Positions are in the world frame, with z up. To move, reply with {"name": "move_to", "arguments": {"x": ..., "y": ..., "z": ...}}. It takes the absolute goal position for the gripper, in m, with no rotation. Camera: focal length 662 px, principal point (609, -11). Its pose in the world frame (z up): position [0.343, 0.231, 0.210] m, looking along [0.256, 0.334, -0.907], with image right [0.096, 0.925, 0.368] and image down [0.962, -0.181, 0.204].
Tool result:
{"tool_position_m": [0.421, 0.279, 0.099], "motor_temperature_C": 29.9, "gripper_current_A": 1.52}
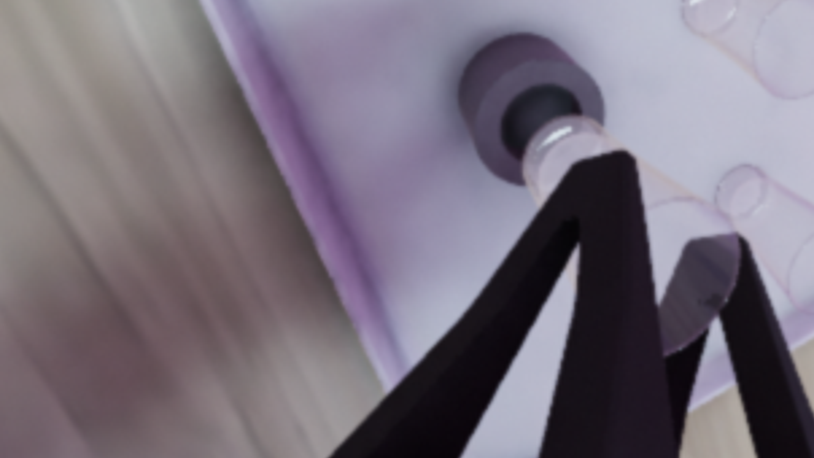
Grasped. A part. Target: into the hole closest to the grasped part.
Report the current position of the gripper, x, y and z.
[0.421, 0.279, 0.099]
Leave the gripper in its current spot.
{"name": "move_to", "arguments": {"x": 0.421, "y": 0.279, "z": 0.099}}
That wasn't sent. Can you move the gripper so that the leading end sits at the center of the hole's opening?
{"name": "move_to", "arguments": {"x": 0.424, "y": 0.280, "z": 0.072}}
